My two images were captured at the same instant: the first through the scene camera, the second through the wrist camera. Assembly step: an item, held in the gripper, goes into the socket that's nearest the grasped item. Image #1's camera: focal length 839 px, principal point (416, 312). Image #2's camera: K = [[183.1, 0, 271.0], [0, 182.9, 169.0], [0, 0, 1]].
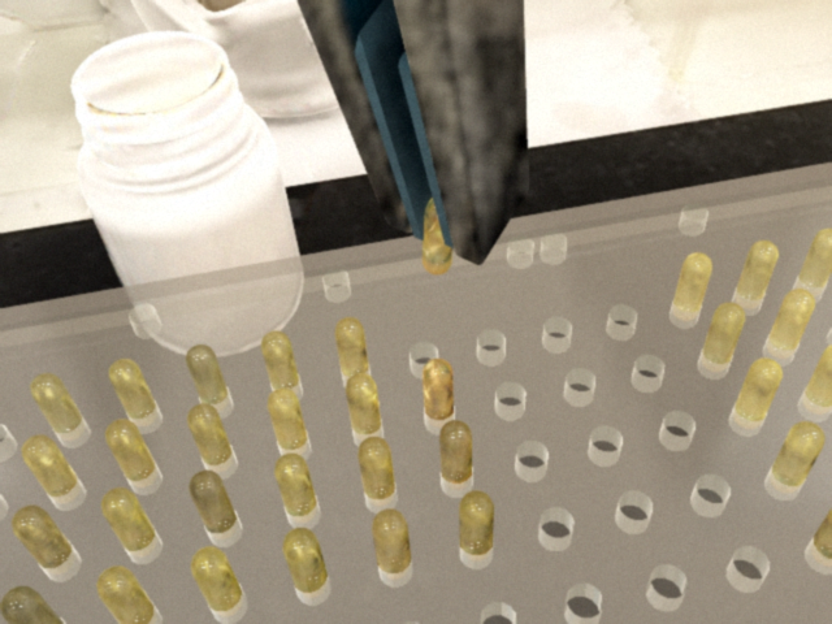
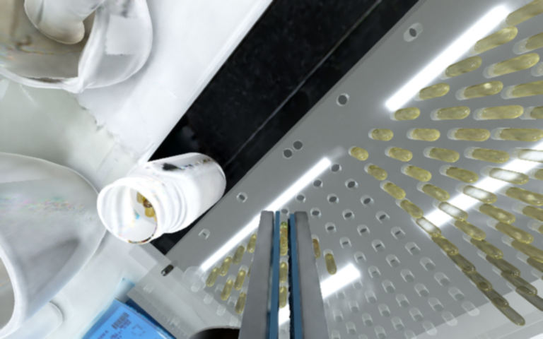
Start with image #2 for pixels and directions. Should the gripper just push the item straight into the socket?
Not yet. Tilt the item's rear end 5 degrees left, pivoting on its leading end. Move the item 0.8 mm left and 4.5 mm to the far side. Then guide it straight in.
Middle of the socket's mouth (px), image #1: (423, 352)
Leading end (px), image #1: (436, 270)
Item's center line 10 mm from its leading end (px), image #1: (438, 235)
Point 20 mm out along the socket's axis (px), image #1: (419, 289)
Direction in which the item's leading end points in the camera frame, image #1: [-0.01, 0.64, 0.77]
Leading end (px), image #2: (283, 224)
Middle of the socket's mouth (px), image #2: (284, 213)
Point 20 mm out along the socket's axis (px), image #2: (281, 228)
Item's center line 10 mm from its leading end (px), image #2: (283, 234)
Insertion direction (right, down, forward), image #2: [0.14, -0.23, 0.96]
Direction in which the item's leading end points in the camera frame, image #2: [0.06, -0.24, 0.97]
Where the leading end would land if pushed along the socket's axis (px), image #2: (286, 207)
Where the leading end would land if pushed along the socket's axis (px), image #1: (439, 342)
